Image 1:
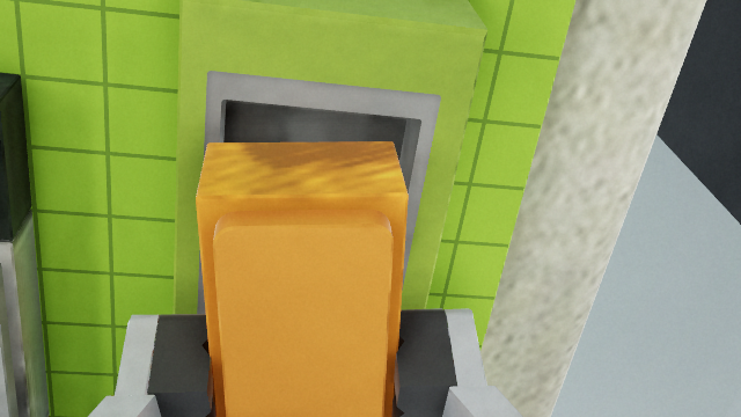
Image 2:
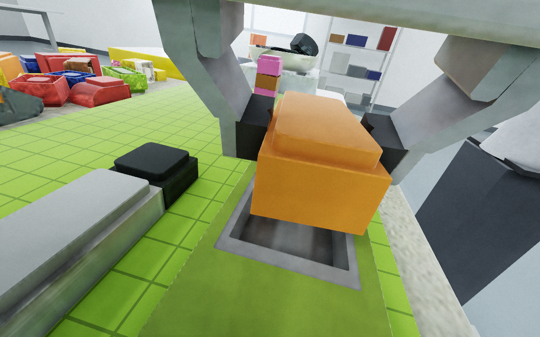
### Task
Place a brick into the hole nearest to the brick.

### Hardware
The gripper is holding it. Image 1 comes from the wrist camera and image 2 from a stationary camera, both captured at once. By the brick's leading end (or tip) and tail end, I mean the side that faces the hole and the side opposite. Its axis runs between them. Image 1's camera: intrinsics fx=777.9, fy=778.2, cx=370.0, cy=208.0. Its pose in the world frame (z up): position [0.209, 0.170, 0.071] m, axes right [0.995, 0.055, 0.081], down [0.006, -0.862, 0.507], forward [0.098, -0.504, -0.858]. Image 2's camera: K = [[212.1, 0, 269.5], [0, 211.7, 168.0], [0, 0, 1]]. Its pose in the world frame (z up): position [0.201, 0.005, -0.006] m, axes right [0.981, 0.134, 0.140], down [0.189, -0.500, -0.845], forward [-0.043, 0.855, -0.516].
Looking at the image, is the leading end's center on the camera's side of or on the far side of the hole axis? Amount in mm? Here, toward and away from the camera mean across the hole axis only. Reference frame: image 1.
0.2 mm to the camera's side

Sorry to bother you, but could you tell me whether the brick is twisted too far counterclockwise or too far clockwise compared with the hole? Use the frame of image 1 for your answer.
Counterclockwise

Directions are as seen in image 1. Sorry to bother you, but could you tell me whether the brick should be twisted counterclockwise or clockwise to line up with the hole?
Clockwise

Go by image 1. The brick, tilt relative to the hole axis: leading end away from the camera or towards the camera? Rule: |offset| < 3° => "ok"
ok

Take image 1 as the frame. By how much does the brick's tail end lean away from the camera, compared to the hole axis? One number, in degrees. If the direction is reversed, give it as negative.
-1

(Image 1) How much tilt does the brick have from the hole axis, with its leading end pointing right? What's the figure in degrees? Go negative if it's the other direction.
-1
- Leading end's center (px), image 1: (303, 294)
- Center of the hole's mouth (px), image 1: (304, 265)
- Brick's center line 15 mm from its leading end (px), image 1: (304, 345)
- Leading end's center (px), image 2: (303, 168)
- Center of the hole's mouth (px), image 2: (299, 188)
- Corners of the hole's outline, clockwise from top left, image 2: (274, 147), (337, 161), (349, 271), (228, 236)
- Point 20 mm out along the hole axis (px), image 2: (310, 146)
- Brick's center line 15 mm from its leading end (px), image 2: (312, 134)
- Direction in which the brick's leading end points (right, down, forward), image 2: [-0.15, 0.85, 0.50]
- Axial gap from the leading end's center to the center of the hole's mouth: 9.7 mm
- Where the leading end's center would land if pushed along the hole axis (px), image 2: (298, 187)
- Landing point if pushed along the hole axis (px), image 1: (302, 265)
